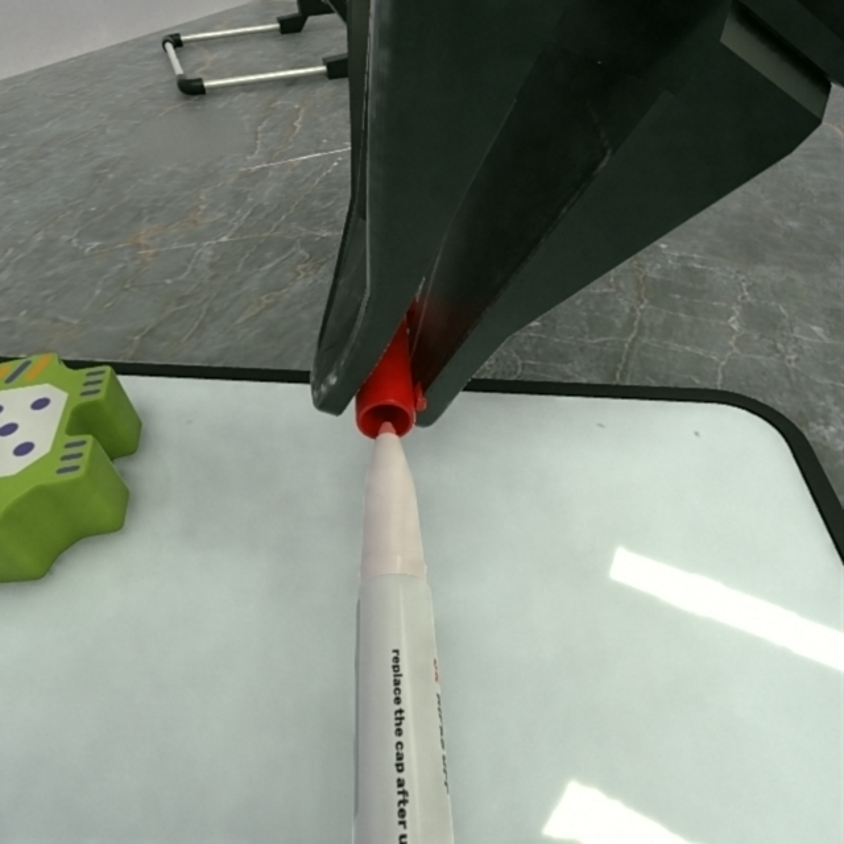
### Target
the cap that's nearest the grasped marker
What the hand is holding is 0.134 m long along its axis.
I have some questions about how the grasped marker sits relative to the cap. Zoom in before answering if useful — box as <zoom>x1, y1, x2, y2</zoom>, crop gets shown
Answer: <zoom>290, 360, 480, 550</zoom>
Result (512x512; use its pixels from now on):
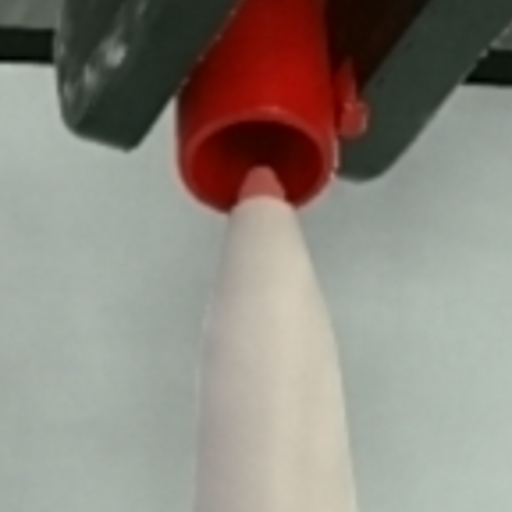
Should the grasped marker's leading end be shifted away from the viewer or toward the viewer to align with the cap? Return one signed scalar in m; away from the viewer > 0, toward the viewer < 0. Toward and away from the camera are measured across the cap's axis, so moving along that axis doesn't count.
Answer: 0.000
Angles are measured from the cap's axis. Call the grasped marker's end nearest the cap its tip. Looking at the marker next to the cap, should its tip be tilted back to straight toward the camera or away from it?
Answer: Its tip should be tilted back toward the camera.
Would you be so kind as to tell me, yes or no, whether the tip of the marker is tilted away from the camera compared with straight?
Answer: Yes
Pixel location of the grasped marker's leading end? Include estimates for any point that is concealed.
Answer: (261, 172)
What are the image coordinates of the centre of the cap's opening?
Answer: (257, 166)
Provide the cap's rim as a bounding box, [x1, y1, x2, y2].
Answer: [189, 119, 324, 211]
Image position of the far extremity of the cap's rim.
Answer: (259, 211)
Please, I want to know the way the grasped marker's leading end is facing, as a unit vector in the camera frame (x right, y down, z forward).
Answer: [-0.07, -0.69, 0.72]
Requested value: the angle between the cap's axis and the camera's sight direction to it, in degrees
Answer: 47°
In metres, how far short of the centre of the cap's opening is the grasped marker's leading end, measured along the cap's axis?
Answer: 0.000 m
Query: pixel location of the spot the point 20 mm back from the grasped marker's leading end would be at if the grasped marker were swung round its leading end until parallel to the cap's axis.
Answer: (276, 430)
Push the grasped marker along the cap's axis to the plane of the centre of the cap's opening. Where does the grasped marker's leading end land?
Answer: (261, 168)
